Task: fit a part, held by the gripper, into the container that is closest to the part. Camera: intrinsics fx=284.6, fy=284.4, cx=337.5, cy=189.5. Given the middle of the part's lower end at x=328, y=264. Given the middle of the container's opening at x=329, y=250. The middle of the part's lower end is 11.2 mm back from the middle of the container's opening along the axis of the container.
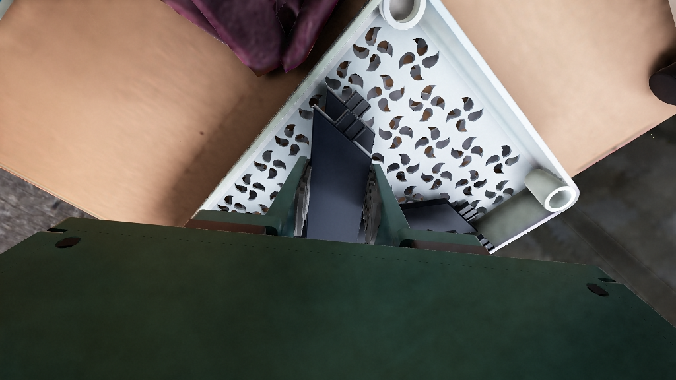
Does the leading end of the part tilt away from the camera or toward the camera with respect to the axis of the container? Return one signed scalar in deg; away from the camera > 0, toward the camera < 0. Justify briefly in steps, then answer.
If it were straight, the part would be seen about 48° from end-on
It's seen about 45° from end-on
Its back end leans 48 - 45 = 3° toward the camera, so its leading end points away from the camera
=> 3
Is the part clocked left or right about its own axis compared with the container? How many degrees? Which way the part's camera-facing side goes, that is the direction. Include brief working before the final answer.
Across its leading end, its midline runs from x=231, y=199 to x=403, y=314
Matched to the container, that would run from x=232, y=198 to x=402, y=314
So it's rolled about 0°
=> 0°
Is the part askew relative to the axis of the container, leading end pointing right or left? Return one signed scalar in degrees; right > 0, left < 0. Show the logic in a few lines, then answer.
Leading end at x=328, y=264
10 mm back along its center line: x=328, y=275
If it were straight, that would be at x=328, y=276
The difference has a component of 0.2 px left
At about 1.52 px/mm, that's 0.2 / 1.52 = 0.1 mm
Its back end leans asin(0.1 / 10) = 1° that way, so its leading end points right
=> 1
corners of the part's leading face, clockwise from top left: x=327, y=88, x=502, y=253, x=329, y=359, x=167, y=274
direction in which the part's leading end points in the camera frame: [0.01, -0.50, 0.86]
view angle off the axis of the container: 45°
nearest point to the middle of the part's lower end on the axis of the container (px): x=329, y=262
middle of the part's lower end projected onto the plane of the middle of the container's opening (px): x=329, y=252
